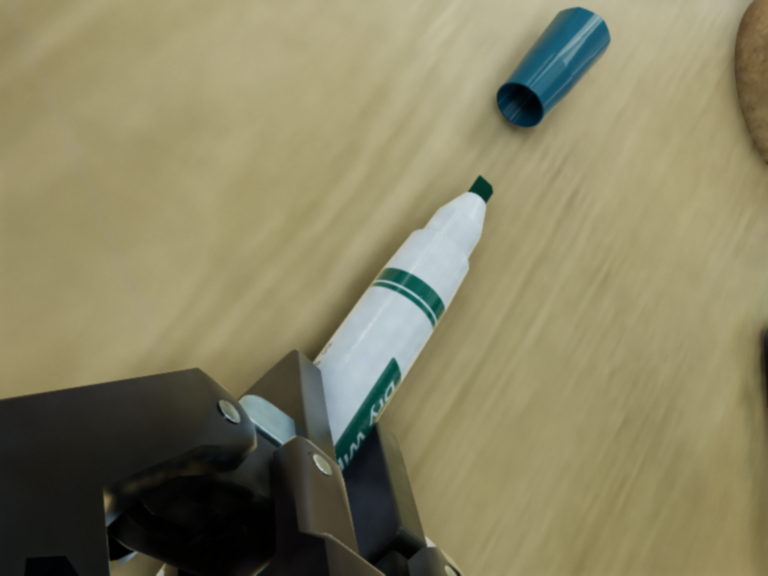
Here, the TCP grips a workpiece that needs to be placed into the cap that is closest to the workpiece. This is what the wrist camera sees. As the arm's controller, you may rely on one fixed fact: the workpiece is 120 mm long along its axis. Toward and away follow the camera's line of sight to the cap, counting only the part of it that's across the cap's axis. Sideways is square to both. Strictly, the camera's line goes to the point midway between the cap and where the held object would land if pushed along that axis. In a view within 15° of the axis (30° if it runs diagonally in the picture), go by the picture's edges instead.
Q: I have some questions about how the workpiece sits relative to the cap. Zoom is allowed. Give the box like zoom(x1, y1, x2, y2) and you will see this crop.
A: zoom(430, 90, 640, 300)
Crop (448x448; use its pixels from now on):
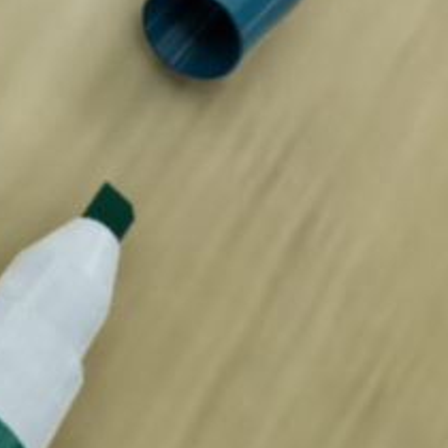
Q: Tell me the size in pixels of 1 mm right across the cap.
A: 8.2
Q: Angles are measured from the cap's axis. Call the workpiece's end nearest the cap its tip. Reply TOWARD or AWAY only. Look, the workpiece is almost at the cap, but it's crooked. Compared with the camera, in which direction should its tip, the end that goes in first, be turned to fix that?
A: AWAY
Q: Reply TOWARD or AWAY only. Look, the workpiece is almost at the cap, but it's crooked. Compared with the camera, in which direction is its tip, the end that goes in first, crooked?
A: TOWARD
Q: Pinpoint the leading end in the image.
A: (118, 190)
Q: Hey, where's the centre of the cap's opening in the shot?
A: (191, 32)
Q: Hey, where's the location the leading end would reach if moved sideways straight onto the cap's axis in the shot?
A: (83, 158)
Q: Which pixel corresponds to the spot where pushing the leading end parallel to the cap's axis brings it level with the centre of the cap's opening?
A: (223, 63)
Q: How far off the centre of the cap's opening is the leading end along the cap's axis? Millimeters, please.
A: 25.3 mm
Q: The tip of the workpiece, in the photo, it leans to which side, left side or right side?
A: left
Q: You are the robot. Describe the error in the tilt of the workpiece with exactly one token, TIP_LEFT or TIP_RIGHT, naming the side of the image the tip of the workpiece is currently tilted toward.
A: TIP_LEFT
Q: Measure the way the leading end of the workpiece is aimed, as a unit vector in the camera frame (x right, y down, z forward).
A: [0.52, -0.74, 0.42]
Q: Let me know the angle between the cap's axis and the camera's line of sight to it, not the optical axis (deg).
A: 46°
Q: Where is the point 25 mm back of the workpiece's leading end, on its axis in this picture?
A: (10, 347)
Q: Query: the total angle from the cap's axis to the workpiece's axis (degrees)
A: 5°
